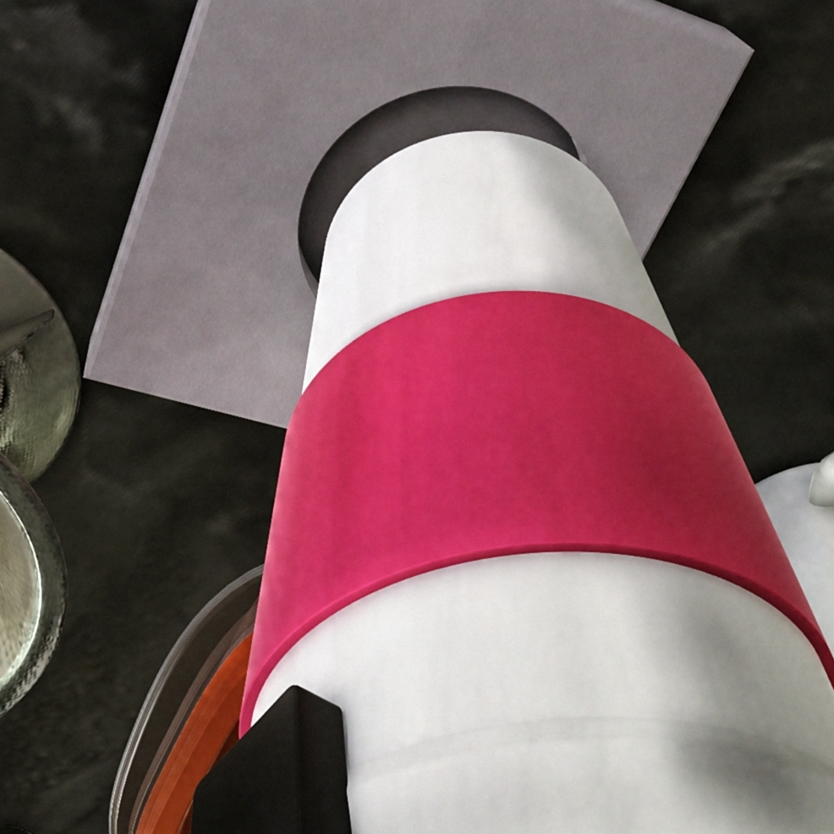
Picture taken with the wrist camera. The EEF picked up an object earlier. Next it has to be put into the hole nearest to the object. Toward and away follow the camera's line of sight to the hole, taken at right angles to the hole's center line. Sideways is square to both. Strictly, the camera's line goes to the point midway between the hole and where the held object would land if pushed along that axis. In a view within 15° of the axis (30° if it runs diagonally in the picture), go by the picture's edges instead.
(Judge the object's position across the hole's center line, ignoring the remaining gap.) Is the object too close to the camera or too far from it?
Too close

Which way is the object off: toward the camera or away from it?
Toward the camera, 4.2 mm.

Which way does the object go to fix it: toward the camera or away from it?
Away from the camera, 4.2 mm.

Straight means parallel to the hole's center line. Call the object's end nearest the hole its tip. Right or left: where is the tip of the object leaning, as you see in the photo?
right

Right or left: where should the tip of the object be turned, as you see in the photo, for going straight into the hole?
left

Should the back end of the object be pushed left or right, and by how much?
Right, 8°

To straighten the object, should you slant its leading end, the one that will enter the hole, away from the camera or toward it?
away

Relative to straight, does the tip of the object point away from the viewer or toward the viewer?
toward

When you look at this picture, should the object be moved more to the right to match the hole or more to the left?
left

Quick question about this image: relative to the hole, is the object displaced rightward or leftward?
It's displaced rightward.

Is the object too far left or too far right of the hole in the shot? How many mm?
Right, 3.0 mm
